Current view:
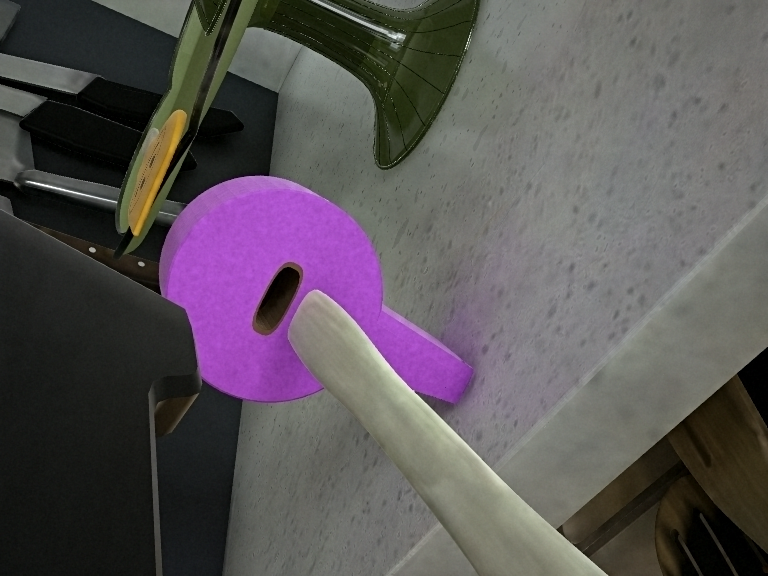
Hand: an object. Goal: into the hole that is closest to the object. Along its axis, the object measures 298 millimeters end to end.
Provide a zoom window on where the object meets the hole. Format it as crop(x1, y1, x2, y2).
crop(210, 220, 390, 400)
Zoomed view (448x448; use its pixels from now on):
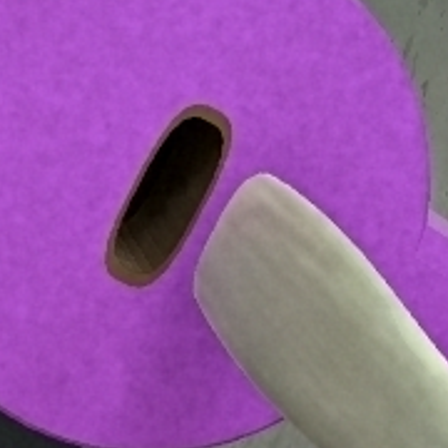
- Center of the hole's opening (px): x=168, y=196
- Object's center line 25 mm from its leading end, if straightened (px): x=270, y=281
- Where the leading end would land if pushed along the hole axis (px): x=202, y=195
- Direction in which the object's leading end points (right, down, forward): [-0.33, -0.27, 0.91]
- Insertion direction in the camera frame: [-0.27, -0.22, 0.94]

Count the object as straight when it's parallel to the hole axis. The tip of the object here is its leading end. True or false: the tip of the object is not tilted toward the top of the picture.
False

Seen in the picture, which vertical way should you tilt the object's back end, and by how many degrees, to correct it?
Up, 3°

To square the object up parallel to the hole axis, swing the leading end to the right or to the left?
Right
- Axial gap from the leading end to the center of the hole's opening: 18.9 mm
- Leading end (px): x=229, y=229
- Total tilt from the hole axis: 4°
